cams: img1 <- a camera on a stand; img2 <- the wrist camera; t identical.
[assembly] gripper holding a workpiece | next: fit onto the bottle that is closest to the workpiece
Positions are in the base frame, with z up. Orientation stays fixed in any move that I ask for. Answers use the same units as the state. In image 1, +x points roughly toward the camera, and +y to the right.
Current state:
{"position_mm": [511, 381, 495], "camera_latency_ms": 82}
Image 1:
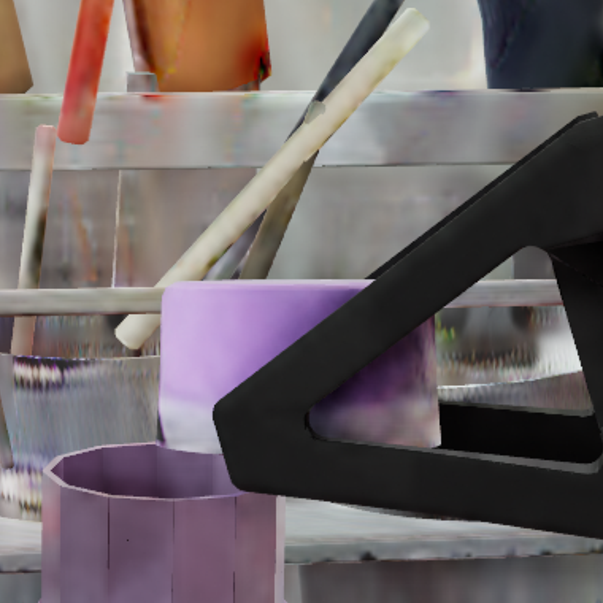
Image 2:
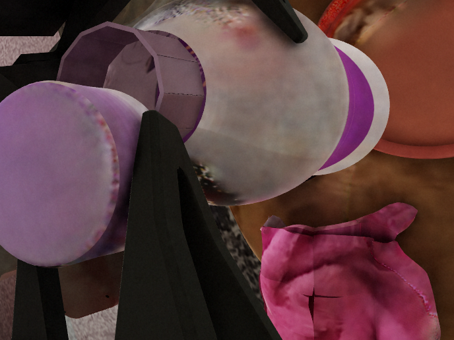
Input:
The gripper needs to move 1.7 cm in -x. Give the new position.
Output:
[494, 381, 495]
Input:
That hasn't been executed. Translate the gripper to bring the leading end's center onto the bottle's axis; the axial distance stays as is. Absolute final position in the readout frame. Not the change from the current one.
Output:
[501, 359, 495]
